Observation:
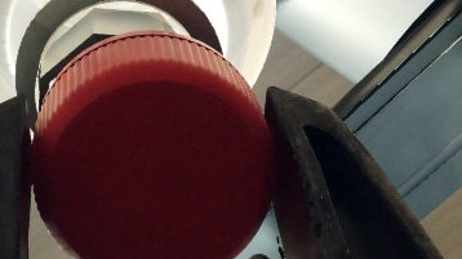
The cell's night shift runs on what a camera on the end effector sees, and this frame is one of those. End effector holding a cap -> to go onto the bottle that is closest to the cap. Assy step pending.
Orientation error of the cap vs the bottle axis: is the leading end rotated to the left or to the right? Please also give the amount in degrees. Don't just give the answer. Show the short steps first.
Leading end at [147, 141]
10 mm back along its center line: [151, 166]
If it were straight, that would be at [150, 172]
The difference has a component of 1.6 px to the right
At about 7.9 px/mm, that's 1.6 / 7.9 = 0.2 mm
Its rear end leans asin(0.2 / 10) = 1° that way, so its leading end points to the left
Final answer: Left, 1°
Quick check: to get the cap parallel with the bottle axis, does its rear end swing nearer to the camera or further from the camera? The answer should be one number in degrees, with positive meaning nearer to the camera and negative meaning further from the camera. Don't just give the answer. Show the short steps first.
If it were straight, the cap would be seen about 23° from end-on
It's seen about 19° from end-on
Its rear end leans 23 - 19 = 4° nearer to the camera, so its leading end points further from the camera
Final answer: -4
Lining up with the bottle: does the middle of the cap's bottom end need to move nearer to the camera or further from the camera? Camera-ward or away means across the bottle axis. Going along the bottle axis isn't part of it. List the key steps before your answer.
Leading end at [147, 141], bottle at [121, 116]
Gap along the axis ≈ 6.7 mm
Pushed straight on, it lands at [145, 123]
Its miss has a component of 9.1 px further from the camera
Scale that way ≈ 6.53 px/mm
Offset = 9.1 / 6.53 = 1.4 mm
Final answer: Nearer
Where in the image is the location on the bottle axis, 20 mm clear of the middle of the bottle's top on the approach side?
[124, 175]
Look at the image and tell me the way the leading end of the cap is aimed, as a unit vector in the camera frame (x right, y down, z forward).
[0.01, -0.39, 0.92]
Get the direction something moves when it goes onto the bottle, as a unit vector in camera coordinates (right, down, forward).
[0.02, -0.46, 0.89]
